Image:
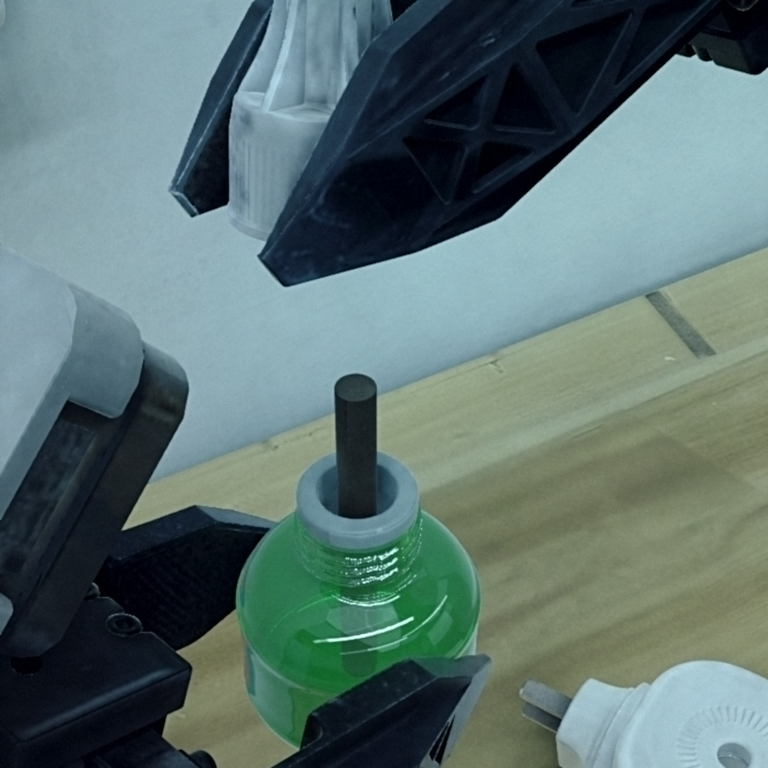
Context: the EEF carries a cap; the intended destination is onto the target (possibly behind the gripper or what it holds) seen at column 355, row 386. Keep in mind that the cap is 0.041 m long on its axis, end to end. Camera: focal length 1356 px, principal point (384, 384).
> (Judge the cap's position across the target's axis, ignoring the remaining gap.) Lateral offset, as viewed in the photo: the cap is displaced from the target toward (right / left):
Left
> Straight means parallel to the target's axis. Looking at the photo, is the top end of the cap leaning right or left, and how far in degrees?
Right, 4°
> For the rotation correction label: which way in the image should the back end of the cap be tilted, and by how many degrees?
Left, 4°
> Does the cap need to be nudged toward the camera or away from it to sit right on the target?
Away from it
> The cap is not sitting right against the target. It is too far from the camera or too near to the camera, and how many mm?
Too near to the camera, by 3 mm.
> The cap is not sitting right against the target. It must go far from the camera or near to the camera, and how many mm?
Far from the camera, by 3 mm.
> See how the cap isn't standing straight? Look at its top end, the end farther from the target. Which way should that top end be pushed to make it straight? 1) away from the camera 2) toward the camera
2
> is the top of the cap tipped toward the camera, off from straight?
no
